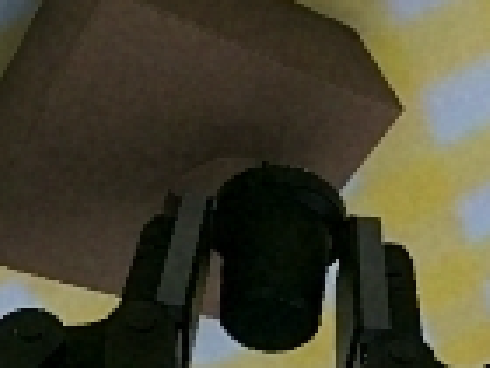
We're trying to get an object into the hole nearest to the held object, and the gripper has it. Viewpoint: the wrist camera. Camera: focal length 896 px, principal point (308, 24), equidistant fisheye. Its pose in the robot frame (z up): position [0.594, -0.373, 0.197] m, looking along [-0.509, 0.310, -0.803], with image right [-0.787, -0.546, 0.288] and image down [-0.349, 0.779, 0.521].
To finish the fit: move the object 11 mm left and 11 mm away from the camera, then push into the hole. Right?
No. Tilt the object's tail end 18° right and 6° away from the camera, pivoting on its leading end. Then make that move, and guide it straight in.
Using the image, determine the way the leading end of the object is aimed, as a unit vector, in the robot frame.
[-0.29, -0.15, -0.94]
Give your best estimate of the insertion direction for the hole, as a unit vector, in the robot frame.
[0.00, 0.00, -1.00]
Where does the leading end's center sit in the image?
(279, 214)
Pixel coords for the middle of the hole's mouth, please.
(226, 205)
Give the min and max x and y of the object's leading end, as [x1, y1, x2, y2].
[211, 162, 348, 262]
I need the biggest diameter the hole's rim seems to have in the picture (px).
128
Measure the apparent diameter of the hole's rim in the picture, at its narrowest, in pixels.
90
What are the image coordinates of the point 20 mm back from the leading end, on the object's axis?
(273, 278)
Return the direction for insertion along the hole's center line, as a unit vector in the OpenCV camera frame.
[-0.29, -0.52, 0.80]
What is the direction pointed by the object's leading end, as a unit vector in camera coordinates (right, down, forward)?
[0.04, -0.51, 0.86]
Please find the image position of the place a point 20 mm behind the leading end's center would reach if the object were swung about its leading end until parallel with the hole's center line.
(304, 278)
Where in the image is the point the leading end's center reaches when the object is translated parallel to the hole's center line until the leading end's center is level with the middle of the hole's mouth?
(258, 161)
